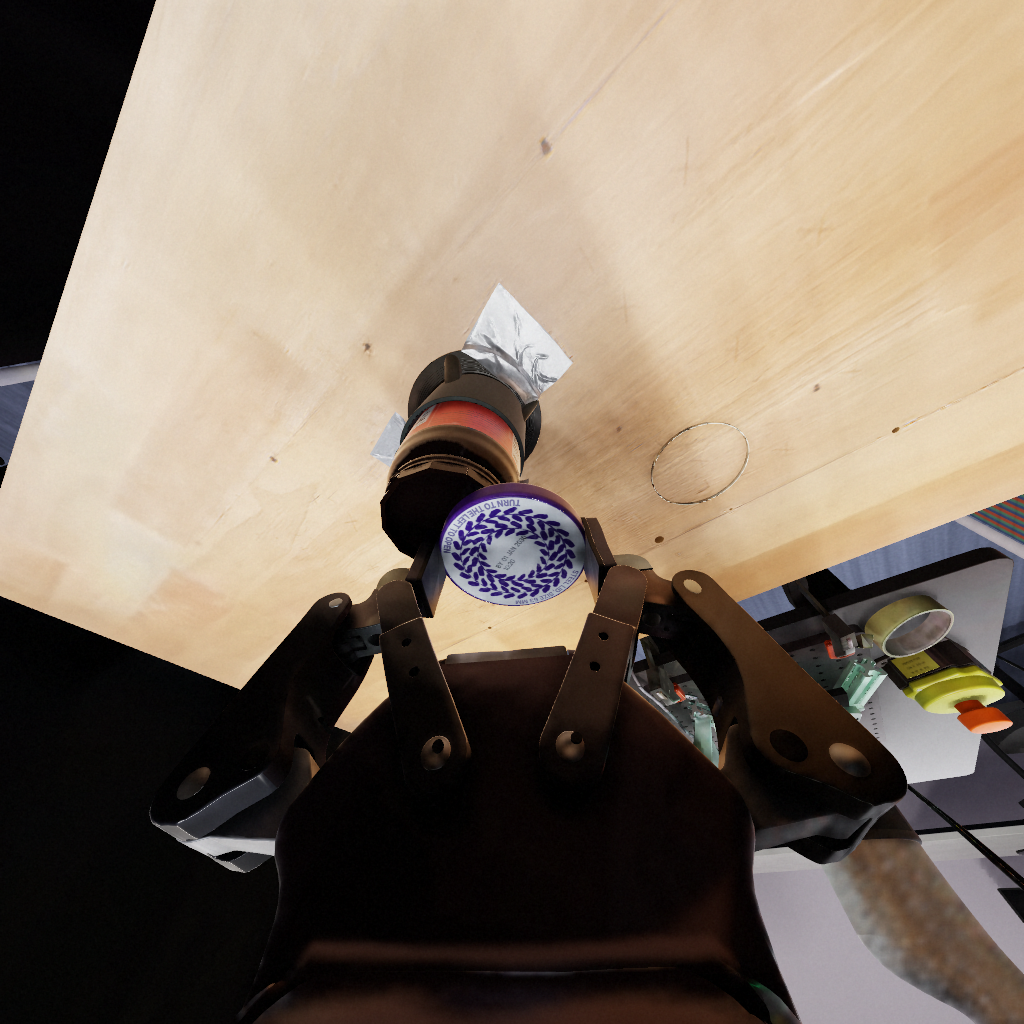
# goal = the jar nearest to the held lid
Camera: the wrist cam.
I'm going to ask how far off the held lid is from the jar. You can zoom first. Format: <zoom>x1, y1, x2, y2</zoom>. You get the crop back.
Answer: <zoom>280, 280, 720, 720</zoom>
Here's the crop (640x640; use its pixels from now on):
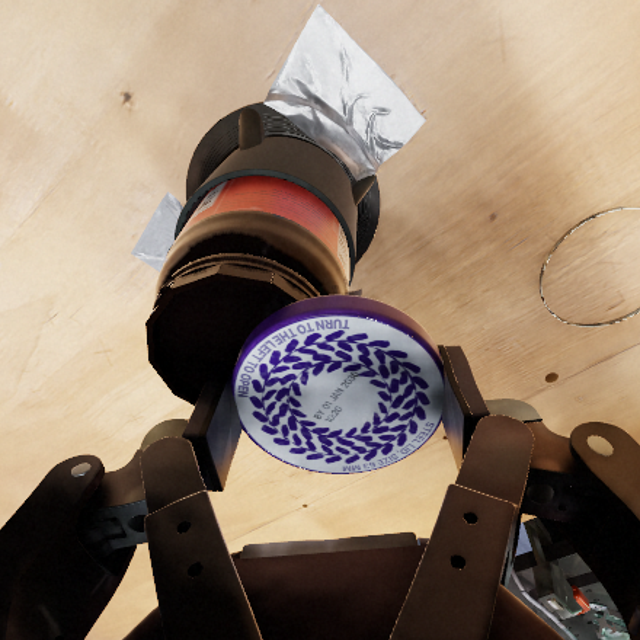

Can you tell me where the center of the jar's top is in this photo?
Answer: [239, 356]

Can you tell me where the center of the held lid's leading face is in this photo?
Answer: [339, 383]

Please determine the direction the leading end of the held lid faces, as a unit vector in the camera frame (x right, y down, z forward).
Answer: [0.01, -0.57, 0.82]

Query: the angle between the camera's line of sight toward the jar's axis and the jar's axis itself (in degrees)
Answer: 40.0

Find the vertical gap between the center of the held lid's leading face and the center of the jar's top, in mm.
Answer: 5

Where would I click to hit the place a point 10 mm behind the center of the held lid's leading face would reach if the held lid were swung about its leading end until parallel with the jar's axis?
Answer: [339, 405]

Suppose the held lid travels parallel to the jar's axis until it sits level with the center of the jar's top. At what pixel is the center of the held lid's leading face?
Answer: [339, 373]

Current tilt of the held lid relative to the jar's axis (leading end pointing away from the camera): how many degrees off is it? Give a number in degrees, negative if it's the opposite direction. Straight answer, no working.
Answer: 1.2

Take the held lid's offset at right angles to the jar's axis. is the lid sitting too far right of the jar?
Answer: yes

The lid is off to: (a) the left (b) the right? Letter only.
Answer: b
